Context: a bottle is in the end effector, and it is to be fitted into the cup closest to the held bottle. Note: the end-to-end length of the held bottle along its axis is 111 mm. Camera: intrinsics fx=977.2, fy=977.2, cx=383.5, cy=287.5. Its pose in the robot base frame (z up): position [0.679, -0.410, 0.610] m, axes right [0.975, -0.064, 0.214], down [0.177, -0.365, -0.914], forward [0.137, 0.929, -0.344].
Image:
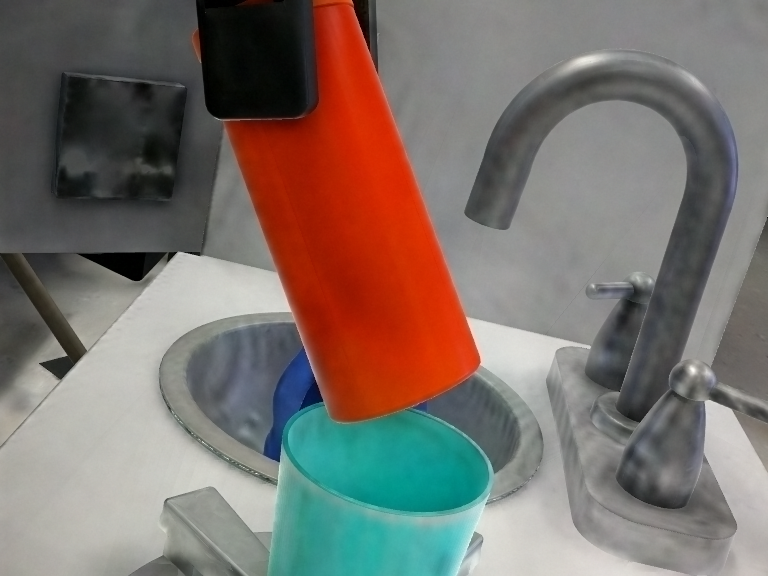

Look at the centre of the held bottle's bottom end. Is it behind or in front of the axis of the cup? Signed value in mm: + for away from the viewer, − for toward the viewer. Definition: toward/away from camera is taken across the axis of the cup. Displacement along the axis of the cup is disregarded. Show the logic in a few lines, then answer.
Bottom at (406, 391), cup at (389, 451)
Gap along the axis ≈ 15.7 mm
Pushed straight in, it lands at (391, 452)
Its miss has a component of 0.7 px toward the viewer
Scale that way ≈ 2.19 px/mm
Offset = 0.7 / 2.19 = 0.3 mm
Final answer: -0.3

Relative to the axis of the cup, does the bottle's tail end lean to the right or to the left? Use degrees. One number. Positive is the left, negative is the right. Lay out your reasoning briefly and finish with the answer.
Bottom at (406, 391)
50 mm back along its center line: (324, 179)
If it were straight, that would be at (461, 176)
The difference has a component of 135.5 px to the left
At about 4.76 px/mm, that's 135.5 / 4.76 = 28.5 mm
Its tail end leans asin(28.5 / 50) = 35° that way, so its bottom points to the right
Final answer: 35

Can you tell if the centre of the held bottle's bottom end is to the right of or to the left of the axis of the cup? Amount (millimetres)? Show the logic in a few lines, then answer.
Bottom at (406, 391), cup at (389, 451)
Gap along the axis ≈ 15.7 mm
Pushed straight in, it lands at (391, 452)
Its miss has a component of 2.4 px to the right
Scale that way ≈ 4.42 px/mm
Offset = 2.4 / 4.42 = 0.5 mm
Final answer: right, 0.5 mm

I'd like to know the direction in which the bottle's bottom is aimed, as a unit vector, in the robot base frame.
[0.52, -0.28, -0.80]

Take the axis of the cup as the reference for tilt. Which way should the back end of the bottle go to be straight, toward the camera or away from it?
Toward the camera, by 12°.

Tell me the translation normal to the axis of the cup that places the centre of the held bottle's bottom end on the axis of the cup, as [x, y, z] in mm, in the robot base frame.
[-0.5, 0.4, 0.0]

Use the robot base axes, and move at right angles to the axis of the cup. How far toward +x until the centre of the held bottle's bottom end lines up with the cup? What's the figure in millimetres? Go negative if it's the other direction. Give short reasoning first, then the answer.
Move to the right ≈ -0.5 mm, along [0.98, -0.20, 0.00]
Move away from the viewer ≈ 0.3 mm, along [0.20, 0.98, 0.00]
x: -0.5 × 0.98 + 0.3 × 0.2 = -0.4 mm
Final answer: -0.4

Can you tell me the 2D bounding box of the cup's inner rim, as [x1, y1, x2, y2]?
[289, 400, 488, 511]

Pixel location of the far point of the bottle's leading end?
(419, 371)

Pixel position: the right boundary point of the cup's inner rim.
(488, 477)
